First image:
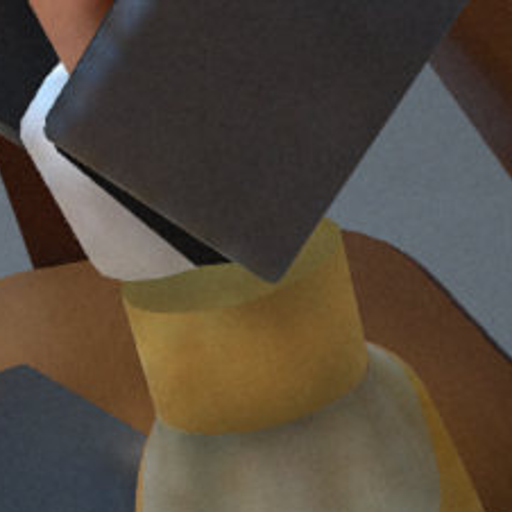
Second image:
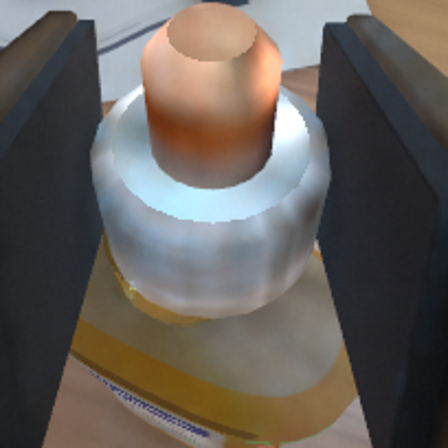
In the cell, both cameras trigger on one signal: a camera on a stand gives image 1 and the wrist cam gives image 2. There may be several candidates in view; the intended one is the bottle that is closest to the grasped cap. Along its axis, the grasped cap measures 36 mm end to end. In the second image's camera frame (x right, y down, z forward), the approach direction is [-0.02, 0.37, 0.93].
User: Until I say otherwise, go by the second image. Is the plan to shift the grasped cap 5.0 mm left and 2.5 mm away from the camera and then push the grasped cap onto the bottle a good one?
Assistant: Not yet. Tilt the grasped cap's rear end 12 degrees towards the camera, pivoting on its lower end. Then make that move, and guide it straight on.
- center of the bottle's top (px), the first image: (229, 260)
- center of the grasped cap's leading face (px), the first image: (212, 194)
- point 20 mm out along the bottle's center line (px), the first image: (185, 89)
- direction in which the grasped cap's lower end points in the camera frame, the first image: [0.49, 0.72, 0.50]
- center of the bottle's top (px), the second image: (179, 226)
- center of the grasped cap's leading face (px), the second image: (211, 224)
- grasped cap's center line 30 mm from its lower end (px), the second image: (211, 75)
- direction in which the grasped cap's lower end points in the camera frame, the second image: [-0.02, 0.56, 0.83]
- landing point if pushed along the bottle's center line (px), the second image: (211, 238)
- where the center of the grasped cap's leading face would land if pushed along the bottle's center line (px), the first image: (224, 242)

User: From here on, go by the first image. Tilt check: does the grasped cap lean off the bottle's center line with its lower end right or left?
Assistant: right

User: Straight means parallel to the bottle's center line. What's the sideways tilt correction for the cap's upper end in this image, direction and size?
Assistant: Right, 11°
